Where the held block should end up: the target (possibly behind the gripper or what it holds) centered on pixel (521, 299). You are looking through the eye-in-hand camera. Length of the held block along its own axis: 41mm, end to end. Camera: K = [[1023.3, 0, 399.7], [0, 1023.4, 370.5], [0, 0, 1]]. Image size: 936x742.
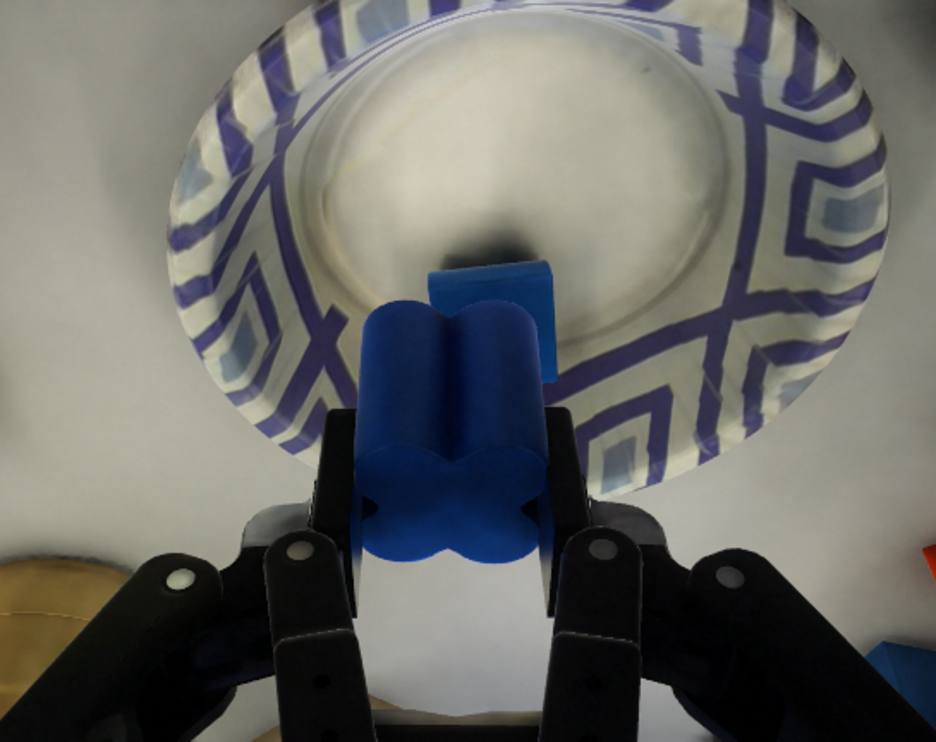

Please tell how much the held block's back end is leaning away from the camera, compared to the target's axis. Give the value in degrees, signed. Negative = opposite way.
0
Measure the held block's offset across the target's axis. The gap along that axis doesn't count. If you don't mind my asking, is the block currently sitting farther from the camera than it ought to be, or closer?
farther
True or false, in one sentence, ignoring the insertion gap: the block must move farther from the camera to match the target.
False, it must not move farther from the camera.
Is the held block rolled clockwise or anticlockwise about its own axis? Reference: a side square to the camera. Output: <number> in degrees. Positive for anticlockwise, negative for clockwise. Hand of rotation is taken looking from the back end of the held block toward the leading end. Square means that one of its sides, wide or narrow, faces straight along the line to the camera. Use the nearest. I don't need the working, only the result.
-2
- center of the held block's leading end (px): (448, 363)
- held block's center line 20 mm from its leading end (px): (450, 431)
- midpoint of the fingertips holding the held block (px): (447, 438)
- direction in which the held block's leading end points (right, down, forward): [0.02, -0.70, 0.72]
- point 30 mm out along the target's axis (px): (534, 399)
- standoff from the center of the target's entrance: 7.8 mm
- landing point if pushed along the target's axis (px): (447, 338)
